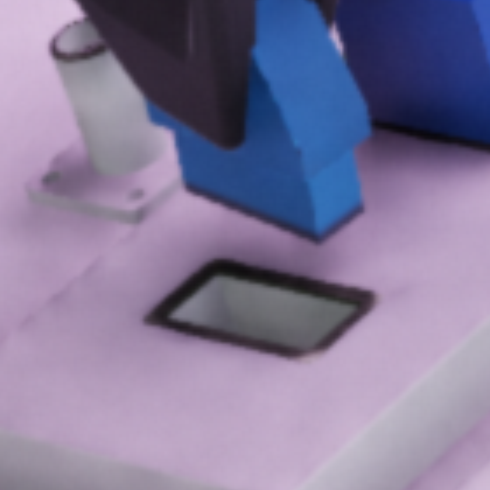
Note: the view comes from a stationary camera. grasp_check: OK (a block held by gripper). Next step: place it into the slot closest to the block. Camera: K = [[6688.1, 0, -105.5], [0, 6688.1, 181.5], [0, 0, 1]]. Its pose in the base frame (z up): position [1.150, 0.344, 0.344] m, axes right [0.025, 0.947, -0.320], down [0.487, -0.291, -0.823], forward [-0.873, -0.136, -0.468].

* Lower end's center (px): (274, 200)
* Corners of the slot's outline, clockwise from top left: (158, 316), (215, 267), (365, 301), (308, 351)
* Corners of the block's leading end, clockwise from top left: (184, 190), (228, 157), (365, 211), (320, 245)
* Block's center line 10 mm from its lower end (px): (257, 117)
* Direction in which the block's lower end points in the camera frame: [0.20, 0.82, 0.54]
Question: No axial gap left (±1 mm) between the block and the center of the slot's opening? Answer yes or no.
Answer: No
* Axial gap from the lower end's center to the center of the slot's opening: 5 mm
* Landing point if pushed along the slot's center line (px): (289, 244)
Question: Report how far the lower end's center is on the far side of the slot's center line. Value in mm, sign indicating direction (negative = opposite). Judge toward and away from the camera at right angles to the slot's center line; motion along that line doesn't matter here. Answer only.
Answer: 10
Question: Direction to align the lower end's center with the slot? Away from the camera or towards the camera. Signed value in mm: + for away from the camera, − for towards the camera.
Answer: -10
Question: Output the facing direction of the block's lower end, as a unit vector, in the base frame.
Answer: [-0.07, -0.13, -0.99]
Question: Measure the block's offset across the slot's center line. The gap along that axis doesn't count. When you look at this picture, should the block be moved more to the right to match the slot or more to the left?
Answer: left
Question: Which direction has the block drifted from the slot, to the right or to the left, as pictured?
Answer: It has drifted to the right.
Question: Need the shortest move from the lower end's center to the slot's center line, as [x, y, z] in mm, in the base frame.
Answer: [10.6, -3.8, 0.0]
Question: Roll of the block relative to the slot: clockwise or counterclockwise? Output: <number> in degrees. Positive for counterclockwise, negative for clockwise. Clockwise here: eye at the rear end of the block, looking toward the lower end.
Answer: -2
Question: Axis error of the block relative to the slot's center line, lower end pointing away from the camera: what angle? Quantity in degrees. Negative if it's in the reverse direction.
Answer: 5
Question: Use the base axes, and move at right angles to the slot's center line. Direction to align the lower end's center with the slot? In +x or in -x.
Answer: +x
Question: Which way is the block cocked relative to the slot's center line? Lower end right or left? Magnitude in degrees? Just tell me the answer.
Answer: Left, 7°
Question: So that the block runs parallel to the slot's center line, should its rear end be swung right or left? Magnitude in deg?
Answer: Left, 7°
